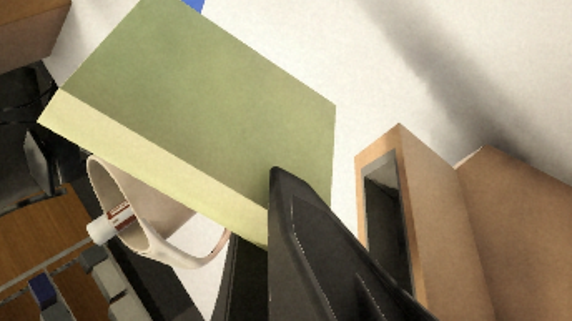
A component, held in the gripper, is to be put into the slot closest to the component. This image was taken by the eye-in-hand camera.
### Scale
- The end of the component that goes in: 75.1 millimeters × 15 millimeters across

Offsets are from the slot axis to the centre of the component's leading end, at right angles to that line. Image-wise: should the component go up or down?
Down
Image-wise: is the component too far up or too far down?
Too far up
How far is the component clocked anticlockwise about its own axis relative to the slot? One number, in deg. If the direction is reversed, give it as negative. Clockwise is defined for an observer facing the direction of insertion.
1
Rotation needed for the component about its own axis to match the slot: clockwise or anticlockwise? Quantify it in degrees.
Clockwise, 1 degree
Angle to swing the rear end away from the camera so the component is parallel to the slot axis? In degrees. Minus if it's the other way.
-5
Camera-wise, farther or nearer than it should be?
Farther
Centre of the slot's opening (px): (385, 239)
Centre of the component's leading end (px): (319, 174)
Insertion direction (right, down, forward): [0.73, 0.59, 0.35]
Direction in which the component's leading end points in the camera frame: [0.77, 0.58, 0.26]
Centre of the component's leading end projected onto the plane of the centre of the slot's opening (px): (388, 225)
